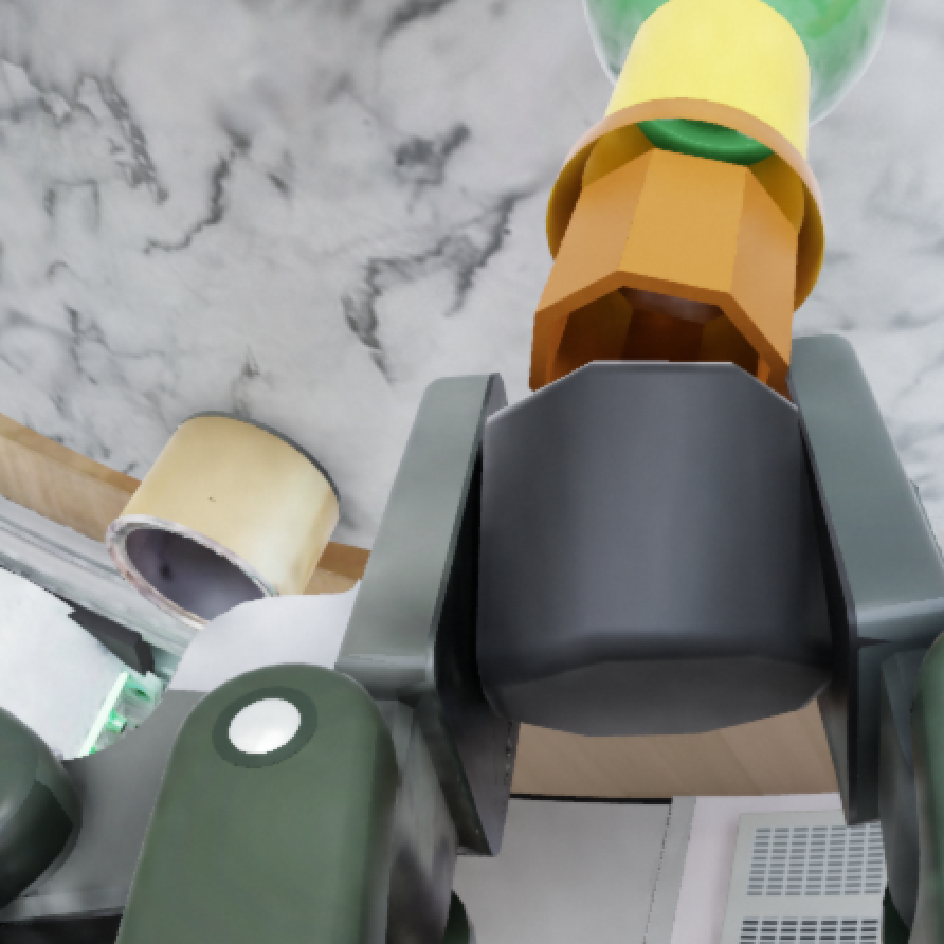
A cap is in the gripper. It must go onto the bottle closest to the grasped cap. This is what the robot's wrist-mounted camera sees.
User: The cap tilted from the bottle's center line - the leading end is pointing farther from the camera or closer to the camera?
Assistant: Closer

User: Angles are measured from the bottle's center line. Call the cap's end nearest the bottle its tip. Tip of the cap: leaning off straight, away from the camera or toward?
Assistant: Toward

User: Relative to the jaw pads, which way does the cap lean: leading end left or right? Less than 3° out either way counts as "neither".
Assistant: neither

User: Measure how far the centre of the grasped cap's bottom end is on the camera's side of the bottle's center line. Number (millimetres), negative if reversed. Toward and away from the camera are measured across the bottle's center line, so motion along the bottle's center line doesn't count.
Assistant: -2.9

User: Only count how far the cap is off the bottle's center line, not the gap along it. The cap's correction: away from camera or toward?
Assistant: Toward the camera.

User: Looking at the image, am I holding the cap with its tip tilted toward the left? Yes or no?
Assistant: Yes

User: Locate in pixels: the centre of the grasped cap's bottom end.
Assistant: [645, 440]

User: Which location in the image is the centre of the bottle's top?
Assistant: [653, 378]

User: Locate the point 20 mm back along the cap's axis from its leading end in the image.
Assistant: [659, 683]

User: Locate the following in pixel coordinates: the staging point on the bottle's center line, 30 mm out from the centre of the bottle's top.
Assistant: [575, 710]

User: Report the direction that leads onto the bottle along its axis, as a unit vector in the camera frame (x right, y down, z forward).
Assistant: [0.21, -0.60, 0.77]

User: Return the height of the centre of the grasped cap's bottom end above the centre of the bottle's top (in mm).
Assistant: 4.2 mm

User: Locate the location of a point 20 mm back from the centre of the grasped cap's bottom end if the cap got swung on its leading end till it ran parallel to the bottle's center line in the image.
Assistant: [596, 655]

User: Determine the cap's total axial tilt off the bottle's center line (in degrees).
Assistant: 18°
